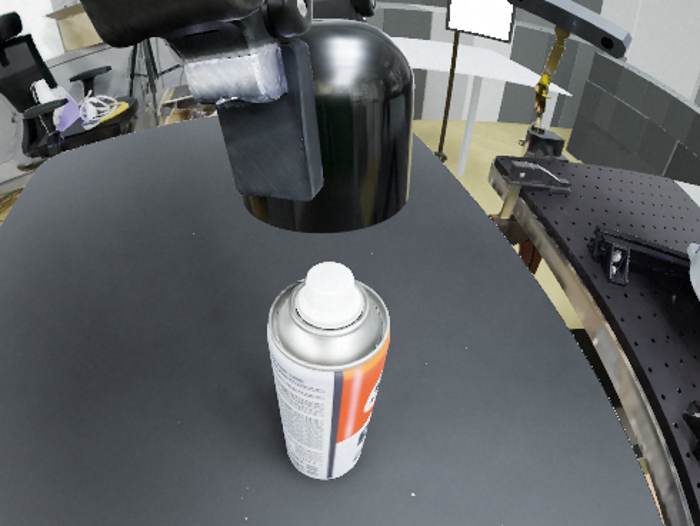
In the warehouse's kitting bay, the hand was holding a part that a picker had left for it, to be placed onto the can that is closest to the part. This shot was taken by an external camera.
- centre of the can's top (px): (330, 276)
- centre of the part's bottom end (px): (325, 186)
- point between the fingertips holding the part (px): (320, 158)
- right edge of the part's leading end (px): (407, 187)
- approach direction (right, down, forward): [0.05, 0.61, 0.79]
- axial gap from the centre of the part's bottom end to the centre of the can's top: 35 mm
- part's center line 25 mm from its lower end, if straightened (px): (324, 114)
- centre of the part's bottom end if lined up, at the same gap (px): (331, 195)
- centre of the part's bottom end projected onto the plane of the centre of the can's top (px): (324, 267)
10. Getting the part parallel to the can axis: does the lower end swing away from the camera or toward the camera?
away
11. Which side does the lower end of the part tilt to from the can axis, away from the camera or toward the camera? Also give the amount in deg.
toward, 3°
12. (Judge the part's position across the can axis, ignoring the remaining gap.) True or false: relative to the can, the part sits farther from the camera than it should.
True
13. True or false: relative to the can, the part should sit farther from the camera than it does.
False
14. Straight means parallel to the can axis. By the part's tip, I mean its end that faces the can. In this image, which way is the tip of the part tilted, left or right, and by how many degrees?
Right, 2 degrees
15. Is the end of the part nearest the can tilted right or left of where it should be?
right
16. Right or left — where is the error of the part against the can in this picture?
Left
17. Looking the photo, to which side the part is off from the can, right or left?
Left
